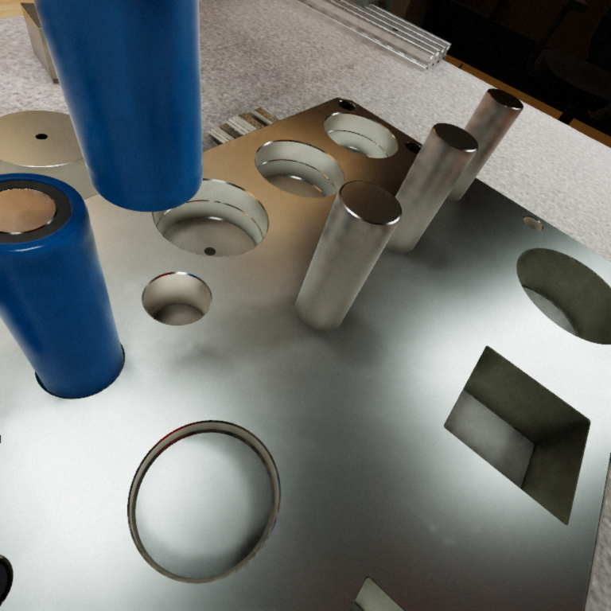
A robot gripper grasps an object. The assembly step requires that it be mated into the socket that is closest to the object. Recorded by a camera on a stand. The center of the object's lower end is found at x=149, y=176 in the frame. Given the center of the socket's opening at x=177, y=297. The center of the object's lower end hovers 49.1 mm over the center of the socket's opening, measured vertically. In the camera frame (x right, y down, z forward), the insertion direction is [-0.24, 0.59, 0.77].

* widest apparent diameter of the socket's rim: 68 px
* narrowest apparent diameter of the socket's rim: 51 px
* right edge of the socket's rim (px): x=210, y=296
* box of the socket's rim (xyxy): [143, 273, 210, 324]
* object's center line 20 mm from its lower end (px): x=128, y=52
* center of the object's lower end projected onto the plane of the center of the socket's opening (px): x=162, y=329
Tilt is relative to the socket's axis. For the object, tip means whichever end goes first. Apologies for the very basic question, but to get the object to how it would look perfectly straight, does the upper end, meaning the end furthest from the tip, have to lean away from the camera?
Yes
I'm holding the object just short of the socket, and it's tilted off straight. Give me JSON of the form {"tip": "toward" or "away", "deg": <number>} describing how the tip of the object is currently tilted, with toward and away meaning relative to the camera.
{"tip": "away", "deg": 3}
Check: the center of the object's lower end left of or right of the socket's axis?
left
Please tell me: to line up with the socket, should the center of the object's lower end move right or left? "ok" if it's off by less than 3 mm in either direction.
right
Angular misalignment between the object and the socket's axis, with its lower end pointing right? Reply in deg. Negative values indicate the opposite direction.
3
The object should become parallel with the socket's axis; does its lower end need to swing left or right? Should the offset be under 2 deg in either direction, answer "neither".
left
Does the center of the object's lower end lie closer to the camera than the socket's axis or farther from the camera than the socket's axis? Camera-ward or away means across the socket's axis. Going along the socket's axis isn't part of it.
closer
